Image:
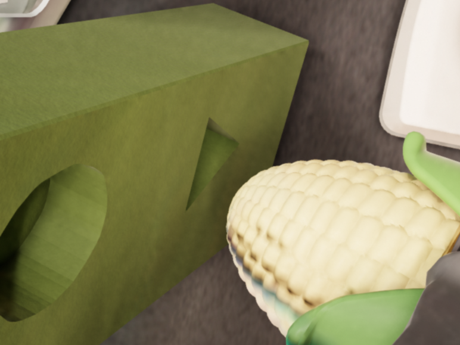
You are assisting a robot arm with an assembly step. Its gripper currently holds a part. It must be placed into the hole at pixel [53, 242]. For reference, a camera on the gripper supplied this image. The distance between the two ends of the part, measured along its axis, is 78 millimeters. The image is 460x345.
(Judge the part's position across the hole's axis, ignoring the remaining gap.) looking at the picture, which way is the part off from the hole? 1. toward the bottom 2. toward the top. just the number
2
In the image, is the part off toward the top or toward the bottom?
Top
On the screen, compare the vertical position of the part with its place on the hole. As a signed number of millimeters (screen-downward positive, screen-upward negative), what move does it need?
+22 mm
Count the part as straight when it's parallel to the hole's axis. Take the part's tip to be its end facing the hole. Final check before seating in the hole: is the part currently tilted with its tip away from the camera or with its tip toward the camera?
It is tilted with its tip 3° away from the camera.
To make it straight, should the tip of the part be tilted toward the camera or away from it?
The tip should be tilted 3° toward the camera.
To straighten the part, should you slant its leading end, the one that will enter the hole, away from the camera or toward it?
toward
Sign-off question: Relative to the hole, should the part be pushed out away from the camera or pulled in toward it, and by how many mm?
In toward the camera, 14 mm
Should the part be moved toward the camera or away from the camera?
toward the camera
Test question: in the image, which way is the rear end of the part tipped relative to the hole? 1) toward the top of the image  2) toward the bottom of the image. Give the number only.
2
